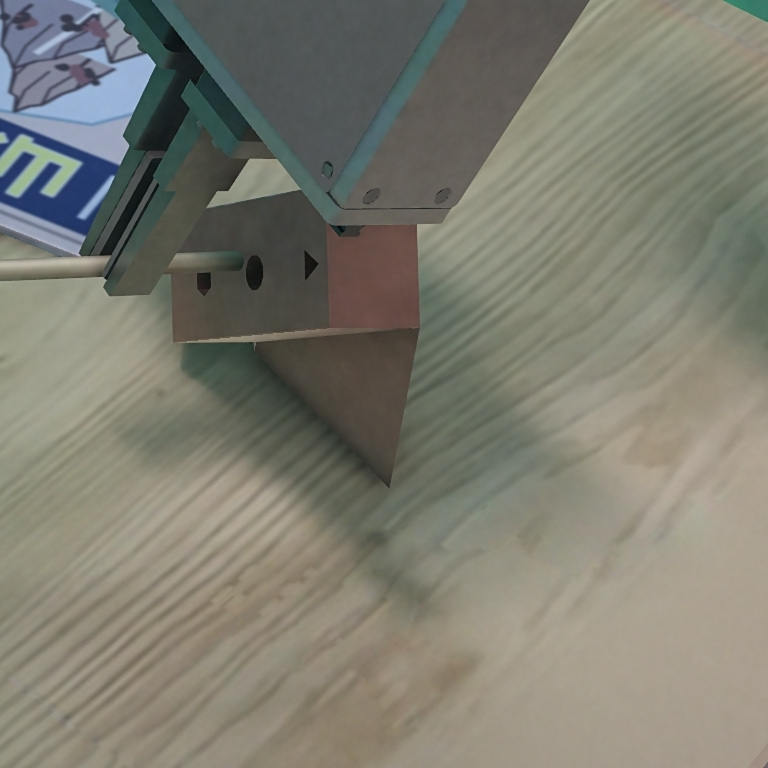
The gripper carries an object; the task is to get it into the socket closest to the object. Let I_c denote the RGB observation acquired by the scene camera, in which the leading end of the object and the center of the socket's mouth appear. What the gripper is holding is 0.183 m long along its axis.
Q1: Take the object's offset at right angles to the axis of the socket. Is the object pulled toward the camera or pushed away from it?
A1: pushed
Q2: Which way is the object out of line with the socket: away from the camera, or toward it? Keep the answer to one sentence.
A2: It is out of line away from the camera.
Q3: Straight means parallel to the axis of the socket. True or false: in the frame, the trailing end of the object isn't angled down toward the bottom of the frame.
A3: False
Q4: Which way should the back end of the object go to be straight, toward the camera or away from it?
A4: Away from the camera, by 13°.
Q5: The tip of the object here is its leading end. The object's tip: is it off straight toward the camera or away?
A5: Away, by 13°.
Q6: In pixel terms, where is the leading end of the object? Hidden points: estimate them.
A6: x=238, y=261
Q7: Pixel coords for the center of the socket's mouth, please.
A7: x=254, y=272
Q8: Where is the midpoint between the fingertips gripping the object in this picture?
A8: x=115, y=271
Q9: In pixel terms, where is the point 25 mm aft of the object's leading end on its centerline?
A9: x=177, y=263
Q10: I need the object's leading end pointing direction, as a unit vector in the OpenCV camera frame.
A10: [0.70, -0.07, 0.71]
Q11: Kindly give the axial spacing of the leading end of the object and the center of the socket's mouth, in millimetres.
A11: 4
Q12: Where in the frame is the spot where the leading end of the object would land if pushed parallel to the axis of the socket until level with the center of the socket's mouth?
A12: x=249, y=261
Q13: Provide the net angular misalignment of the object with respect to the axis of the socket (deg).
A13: 13
